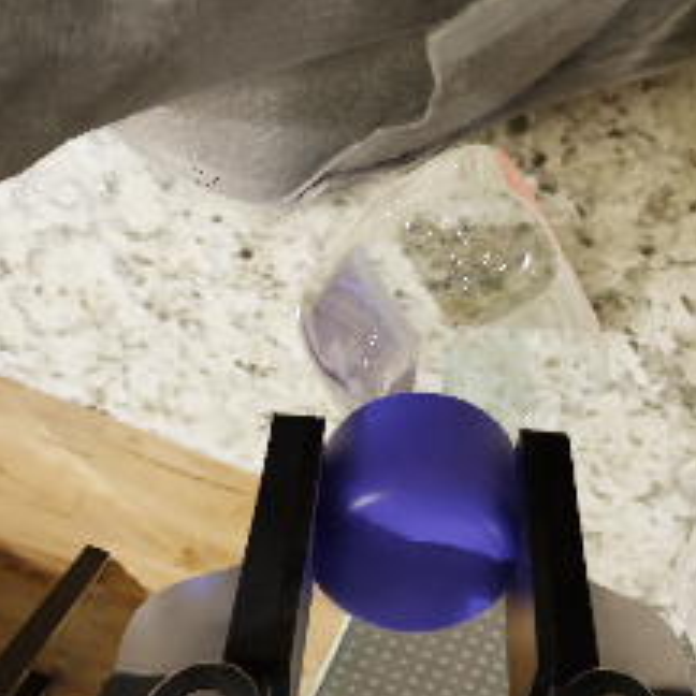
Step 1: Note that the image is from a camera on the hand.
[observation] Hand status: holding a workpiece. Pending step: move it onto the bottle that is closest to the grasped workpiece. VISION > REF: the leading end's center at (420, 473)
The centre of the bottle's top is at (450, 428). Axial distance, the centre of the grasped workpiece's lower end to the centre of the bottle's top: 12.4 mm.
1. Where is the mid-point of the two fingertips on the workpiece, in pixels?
(419, 462)
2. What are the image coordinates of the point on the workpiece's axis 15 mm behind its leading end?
(415, 542)
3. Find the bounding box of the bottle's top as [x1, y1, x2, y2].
[374, 358, 524, 496]
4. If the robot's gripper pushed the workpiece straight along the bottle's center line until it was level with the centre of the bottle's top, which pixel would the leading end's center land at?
(424, 440)
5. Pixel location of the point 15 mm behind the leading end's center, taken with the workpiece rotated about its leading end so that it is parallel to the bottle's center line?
(415, 521)
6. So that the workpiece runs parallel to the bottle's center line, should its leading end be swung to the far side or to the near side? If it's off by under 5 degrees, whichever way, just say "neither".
far side
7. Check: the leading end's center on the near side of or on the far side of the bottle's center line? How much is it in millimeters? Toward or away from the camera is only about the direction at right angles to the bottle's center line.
2 mm to the far side
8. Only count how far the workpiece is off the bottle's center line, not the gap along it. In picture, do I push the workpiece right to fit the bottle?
Yes
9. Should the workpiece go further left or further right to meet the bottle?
right
